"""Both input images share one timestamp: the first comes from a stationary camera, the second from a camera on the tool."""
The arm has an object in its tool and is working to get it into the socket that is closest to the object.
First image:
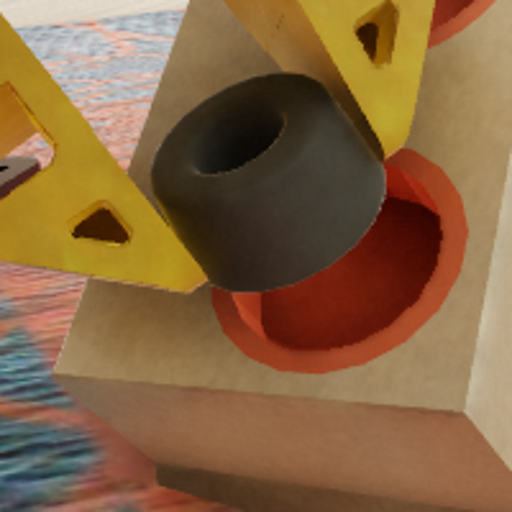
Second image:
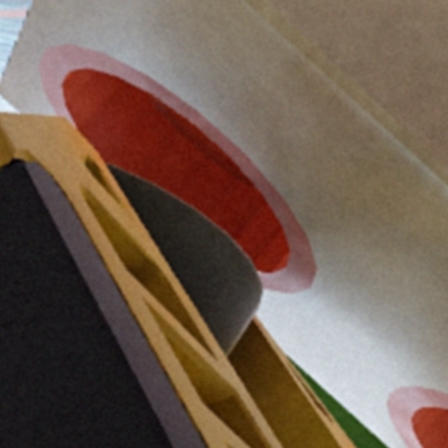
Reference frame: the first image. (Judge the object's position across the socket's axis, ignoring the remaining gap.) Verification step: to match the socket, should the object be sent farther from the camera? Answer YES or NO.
NO

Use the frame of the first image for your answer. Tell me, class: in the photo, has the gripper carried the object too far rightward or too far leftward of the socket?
It has carried it too far leftward.

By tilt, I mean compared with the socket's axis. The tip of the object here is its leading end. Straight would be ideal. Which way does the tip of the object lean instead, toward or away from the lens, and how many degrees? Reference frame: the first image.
Toward the lens, 11°

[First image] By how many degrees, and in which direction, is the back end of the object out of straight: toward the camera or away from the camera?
11°, away from the camera

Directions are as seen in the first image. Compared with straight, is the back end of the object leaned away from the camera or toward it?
Away from the camera
